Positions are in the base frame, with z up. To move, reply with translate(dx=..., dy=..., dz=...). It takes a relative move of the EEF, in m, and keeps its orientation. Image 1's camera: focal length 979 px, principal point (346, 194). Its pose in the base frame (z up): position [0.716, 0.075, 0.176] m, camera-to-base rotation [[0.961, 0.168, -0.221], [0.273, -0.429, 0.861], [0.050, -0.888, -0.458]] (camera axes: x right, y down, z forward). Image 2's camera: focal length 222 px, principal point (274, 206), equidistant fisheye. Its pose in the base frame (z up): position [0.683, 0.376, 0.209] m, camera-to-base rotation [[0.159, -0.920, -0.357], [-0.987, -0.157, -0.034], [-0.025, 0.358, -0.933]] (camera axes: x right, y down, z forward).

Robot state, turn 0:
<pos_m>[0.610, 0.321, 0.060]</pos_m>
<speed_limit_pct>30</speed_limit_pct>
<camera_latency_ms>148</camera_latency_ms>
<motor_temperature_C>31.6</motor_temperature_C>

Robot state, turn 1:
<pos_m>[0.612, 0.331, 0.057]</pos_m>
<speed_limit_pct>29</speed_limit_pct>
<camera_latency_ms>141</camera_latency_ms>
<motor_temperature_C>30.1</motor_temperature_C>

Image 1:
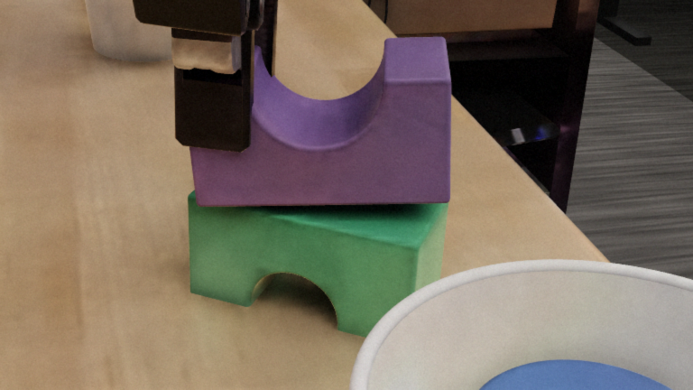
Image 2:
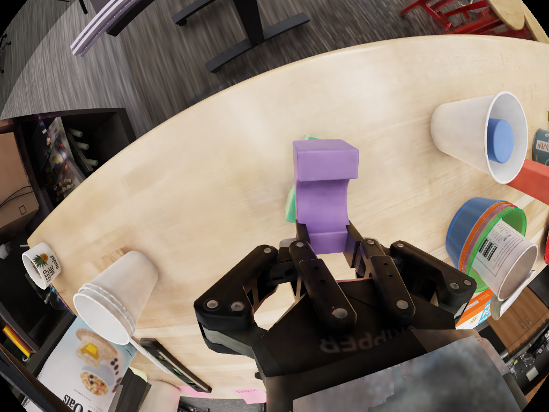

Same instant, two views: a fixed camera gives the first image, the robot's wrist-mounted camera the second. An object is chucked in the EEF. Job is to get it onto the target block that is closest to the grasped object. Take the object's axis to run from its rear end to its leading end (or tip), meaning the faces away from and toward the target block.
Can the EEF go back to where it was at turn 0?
translate(dx=-0.002, dy=-0.010, dz=0.003)
